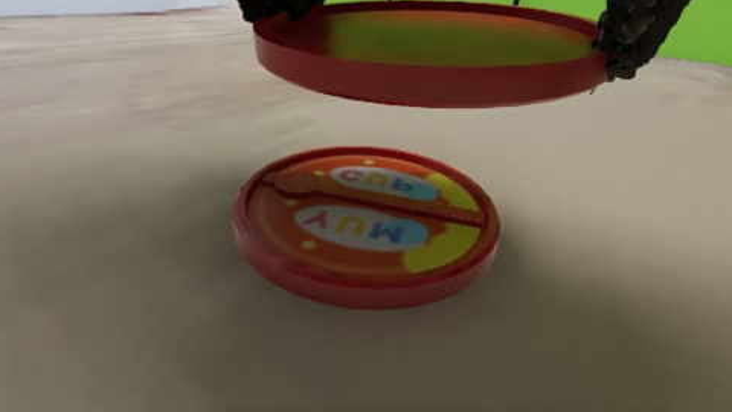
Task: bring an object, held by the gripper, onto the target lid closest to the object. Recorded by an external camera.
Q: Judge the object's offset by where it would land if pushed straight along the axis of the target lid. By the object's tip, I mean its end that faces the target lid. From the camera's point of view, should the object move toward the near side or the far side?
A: Toward the far side.

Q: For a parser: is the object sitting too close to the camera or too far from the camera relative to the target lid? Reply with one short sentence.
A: It is too close to the camera.

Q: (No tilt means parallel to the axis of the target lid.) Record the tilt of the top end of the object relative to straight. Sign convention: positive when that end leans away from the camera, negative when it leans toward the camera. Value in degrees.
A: -4°

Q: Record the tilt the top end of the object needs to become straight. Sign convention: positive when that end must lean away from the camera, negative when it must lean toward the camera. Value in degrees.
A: 4°

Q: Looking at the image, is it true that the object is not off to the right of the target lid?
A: No

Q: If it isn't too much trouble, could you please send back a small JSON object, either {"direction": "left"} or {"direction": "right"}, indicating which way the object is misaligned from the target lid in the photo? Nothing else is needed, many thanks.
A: {"direction": "right"}

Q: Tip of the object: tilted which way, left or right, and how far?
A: 2° to the right
